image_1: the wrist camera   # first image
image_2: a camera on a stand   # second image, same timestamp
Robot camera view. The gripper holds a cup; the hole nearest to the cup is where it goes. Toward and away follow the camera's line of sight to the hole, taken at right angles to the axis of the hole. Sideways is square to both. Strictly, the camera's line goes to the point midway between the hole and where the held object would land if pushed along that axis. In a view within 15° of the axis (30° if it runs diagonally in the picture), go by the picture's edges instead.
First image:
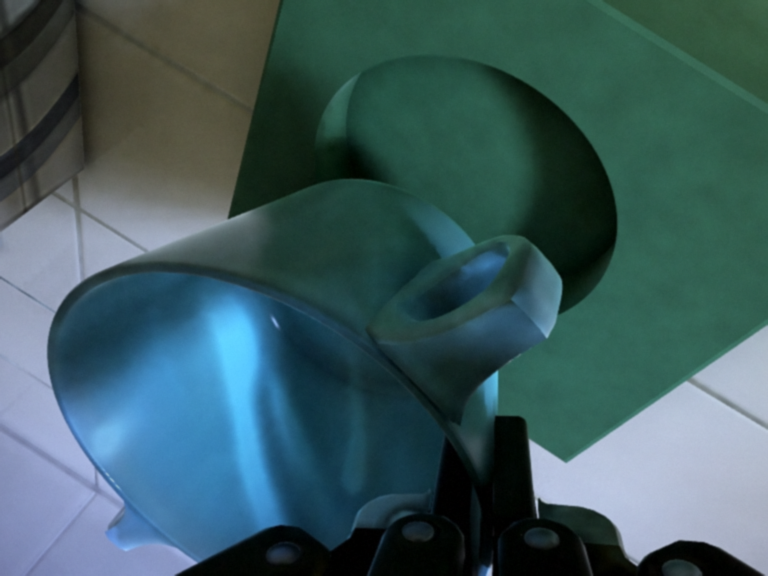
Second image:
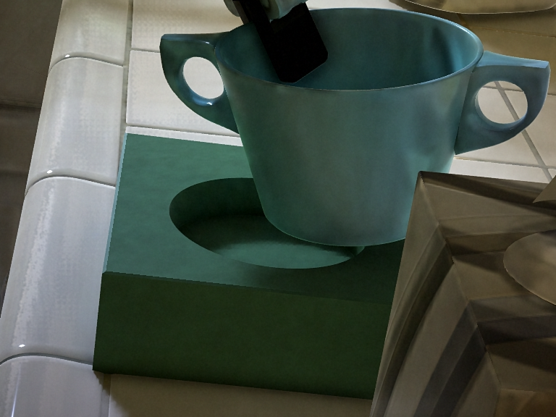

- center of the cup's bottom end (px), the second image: (350, 210)
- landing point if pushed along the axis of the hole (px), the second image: (345, 235)
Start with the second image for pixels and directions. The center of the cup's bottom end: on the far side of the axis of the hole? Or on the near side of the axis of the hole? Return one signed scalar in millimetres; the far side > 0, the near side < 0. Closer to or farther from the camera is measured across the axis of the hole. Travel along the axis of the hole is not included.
-1.8
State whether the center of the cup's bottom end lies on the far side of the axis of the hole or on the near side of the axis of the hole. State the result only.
near side
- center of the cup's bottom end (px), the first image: (377, 288)
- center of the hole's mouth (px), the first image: (453, 206)
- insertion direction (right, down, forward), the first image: [0.45, -0.64, 0.63]
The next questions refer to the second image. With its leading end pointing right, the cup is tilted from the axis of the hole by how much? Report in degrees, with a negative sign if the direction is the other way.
9
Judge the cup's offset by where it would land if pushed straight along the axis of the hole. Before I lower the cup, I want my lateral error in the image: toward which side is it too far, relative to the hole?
The right.
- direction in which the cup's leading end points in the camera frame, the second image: [0.02, 0.91, 0.41]
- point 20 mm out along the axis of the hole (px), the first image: (418, 257)
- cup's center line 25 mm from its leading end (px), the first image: (338, 346)
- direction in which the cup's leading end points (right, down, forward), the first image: [0.37, -0.56, 0.74]
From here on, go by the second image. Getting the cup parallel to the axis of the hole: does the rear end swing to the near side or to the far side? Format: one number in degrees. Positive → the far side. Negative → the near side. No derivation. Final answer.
0
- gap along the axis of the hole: 10.5 mm
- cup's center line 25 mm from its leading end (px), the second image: (350, 149)
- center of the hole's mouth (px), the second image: (269, 220)
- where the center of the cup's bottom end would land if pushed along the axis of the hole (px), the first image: (394, 263)
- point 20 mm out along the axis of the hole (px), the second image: (276, 173)
